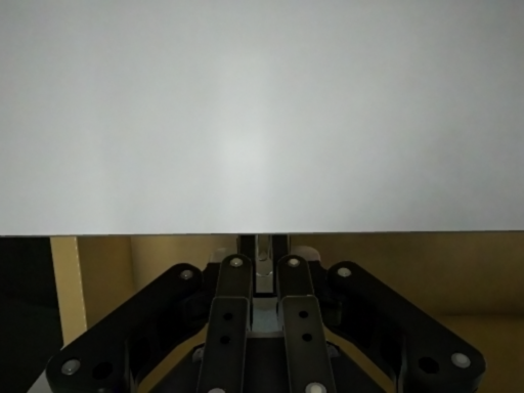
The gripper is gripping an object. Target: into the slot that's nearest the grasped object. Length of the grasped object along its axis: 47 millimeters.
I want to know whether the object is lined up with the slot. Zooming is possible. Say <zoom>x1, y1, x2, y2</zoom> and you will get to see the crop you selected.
<zoom>190, 190, 310, 310</zoom>
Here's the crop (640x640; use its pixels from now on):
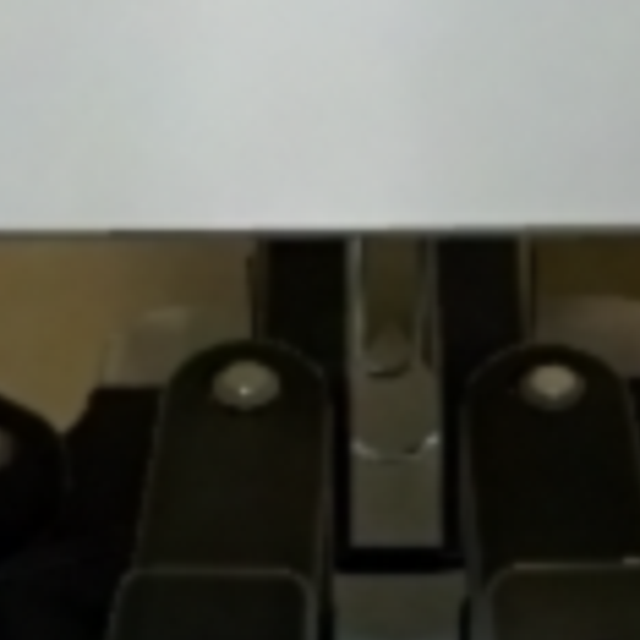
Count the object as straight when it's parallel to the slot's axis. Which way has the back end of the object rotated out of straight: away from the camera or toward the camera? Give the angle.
Toward the camera, 9°
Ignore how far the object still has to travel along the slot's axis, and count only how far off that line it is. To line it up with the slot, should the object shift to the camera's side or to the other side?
the other side
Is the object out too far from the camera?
No
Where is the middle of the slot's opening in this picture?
(396, 560)
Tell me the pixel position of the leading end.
(393, 465)
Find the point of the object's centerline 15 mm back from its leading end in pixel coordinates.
(394, 324)
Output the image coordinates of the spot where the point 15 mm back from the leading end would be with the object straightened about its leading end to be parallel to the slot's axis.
(393, 314)
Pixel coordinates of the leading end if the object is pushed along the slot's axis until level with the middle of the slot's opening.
(392, 572)
